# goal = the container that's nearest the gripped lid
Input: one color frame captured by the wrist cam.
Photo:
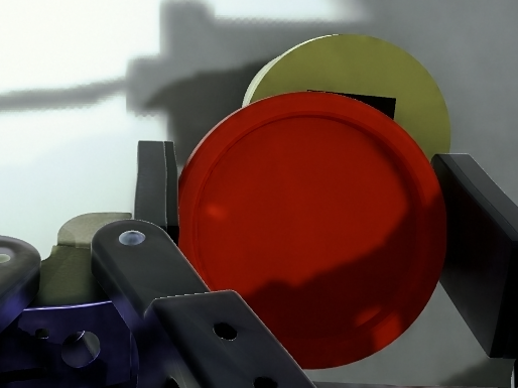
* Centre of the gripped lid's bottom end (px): (303, 225)
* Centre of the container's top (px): (346, 138)
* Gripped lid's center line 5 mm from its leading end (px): (308, 228)
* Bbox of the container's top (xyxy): [242, 33, 450, 240]
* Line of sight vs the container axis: 14 degrees
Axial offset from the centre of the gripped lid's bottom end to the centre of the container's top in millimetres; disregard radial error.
Hard to tell from nearly end-on: about 23 to 43 mm. A look from the side would help.
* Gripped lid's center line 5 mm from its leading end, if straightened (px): (307, 231)
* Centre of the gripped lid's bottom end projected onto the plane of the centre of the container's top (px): (284, 199)
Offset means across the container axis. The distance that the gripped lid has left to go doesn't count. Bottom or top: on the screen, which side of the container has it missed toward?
bottom
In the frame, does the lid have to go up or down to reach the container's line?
It has to go up in the frame.
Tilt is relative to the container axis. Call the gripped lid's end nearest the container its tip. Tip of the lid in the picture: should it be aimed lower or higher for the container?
higher
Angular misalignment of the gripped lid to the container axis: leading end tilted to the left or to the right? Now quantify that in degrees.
2 degrees left
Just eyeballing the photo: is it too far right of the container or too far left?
It's too far left.
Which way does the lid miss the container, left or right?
left
